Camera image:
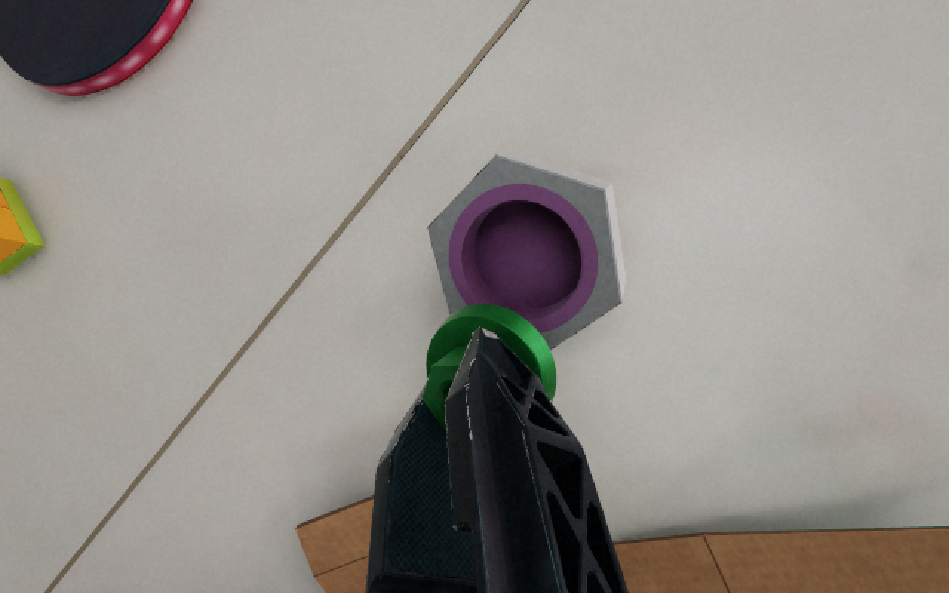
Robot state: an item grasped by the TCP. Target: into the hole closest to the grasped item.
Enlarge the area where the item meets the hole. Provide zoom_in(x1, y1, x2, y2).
zoom_in(330, 130, 720, 520)
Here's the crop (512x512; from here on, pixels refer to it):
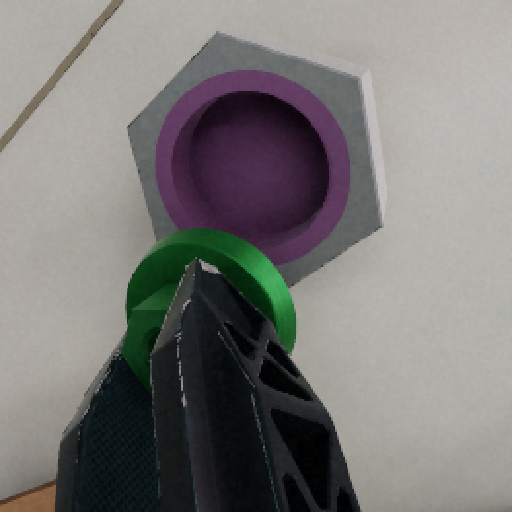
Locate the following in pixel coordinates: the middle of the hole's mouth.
x=246, y=174
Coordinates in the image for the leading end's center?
x=210, y=312
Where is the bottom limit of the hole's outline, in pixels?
x=243, y=248
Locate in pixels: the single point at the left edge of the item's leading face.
x=134, y=295
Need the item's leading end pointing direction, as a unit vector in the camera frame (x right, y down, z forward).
[0.43, -0.23, 0.87]
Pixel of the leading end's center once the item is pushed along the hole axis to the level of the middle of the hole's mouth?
x=243, y=265
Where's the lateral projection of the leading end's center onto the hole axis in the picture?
x=211, y=205
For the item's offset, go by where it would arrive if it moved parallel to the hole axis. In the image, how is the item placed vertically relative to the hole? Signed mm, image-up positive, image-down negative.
-26.7 mm
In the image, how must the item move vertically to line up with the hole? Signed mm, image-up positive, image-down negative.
+26.7 mm
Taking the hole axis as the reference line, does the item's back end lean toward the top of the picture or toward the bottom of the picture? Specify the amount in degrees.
Up, 4°
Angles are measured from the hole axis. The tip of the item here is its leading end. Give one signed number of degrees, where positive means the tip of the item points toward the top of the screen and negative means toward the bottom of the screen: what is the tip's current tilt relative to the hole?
-4
